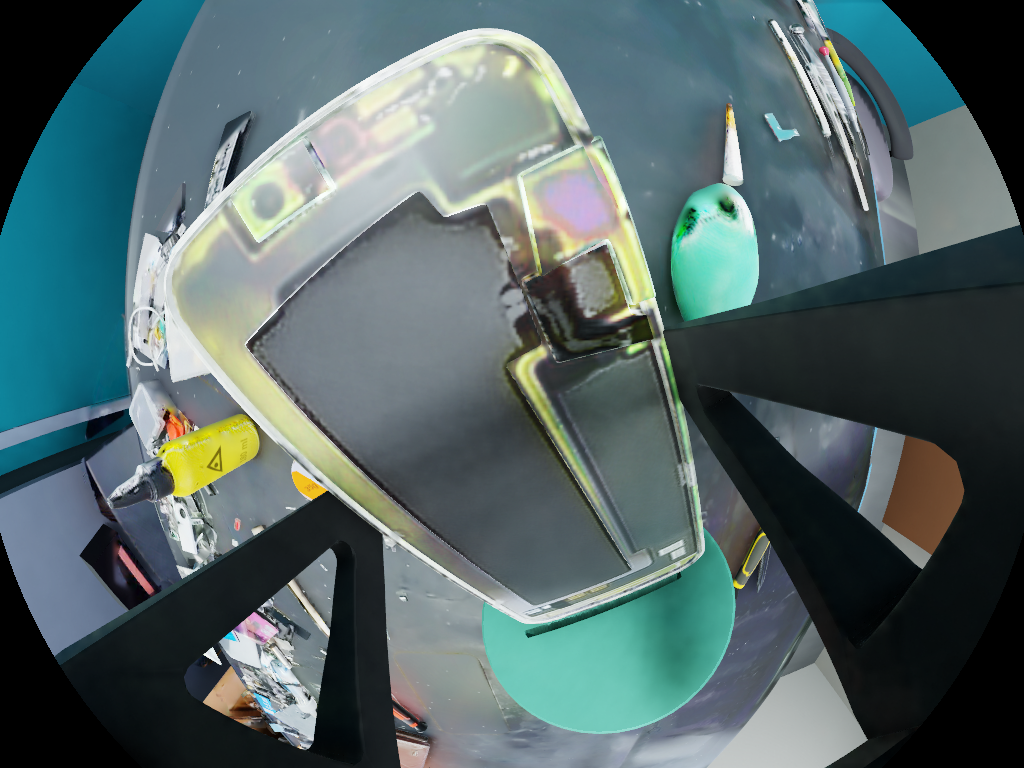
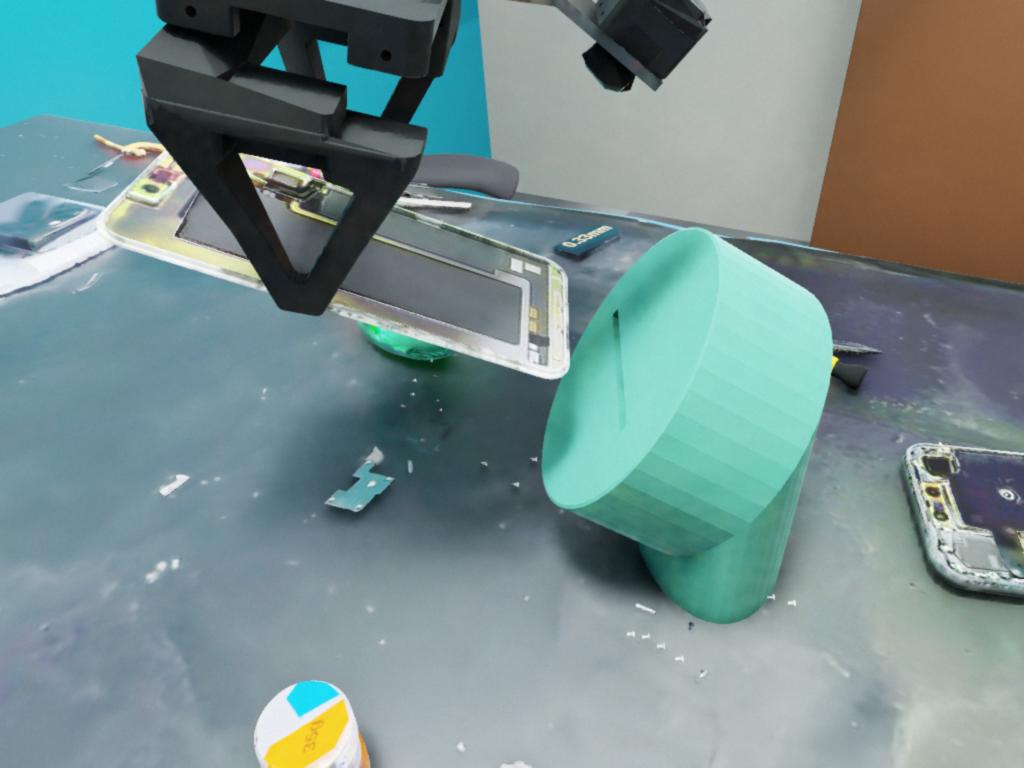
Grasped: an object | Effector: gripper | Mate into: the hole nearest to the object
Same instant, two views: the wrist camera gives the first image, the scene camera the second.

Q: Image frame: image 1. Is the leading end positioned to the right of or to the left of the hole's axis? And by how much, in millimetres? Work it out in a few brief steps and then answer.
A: Leading end at (615, 596), hole at (602, 608)
Gap along the axis ≈ 24.8 mm
Pushed straight in, it lands at (621, 605)
Its miss has a component of 19.5 px right
Scale that way ≈ 2.17 px/mm
Offset = 19.5 / 2.17 = 9.0 mm
=> 9.0 mm right
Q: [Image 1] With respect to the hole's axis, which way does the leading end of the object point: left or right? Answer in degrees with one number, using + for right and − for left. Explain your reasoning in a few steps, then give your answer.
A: Leading end at (615, 596)
50 mm back along its center line: (578, 549)
If it were straight, that would be at (593, 567)
The difference has a component of 13.4 px left
At about 3.48 px/mm, that's 13.4 / 3.48 = 3.9 mm
Its rear end leans asin(3.9 / 50) = 4° that way, so its leading end points right
=> 4
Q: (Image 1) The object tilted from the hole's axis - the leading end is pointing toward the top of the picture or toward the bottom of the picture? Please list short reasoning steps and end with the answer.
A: Leading end at (615, 596)
50 mm back along its center line: (578, 549)
If it were straight, that would be at (593, 567)
The difference has a component of 20.8 px toward the top of the picture
At about 3.24 px/mm, that's 20.8 / 3.24 = 6.4 mm
Its rear end leans asin(6.4 / 50) = 7° that way, so its leading end points toward the bottom of the picture
=> Down
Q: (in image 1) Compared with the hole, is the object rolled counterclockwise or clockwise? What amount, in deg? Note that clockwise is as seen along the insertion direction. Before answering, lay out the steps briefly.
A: Across its leading end, its midline runs from (545, 620) to (686, 565)
Matched to the hole, that would run from (545, 623) to (685, 563)
So it's rolled about 2° clockwise
=> 2° clockwise
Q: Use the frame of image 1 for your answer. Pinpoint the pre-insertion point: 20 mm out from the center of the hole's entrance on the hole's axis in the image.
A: (595, 601)
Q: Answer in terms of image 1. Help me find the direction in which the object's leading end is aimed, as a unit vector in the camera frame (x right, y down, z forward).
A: [0.43, 0.73, 0.54]
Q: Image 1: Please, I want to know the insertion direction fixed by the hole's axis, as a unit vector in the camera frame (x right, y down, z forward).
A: [0.36, 0.66, 0.65]
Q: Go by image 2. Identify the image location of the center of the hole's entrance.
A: (618, 364)
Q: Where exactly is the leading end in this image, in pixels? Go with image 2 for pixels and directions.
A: (569, 321)
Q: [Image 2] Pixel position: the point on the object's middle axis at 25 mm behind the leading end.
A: (511, 300)
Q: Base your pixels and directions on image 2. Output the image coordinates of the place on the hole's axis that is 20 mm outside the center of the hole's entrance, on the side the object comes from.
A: (576, 342)
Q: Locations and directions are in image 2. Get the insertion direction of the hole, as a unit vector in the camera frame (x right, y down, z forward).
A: [0.87, 0.42, 0.25]
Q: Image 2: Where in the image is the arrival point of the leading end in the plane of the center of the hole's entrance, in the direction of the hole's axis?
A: (621, 348)
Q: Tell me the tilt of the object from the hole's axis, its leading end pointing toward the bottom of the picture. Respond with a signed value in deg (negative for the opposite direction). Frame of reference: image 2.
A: -8
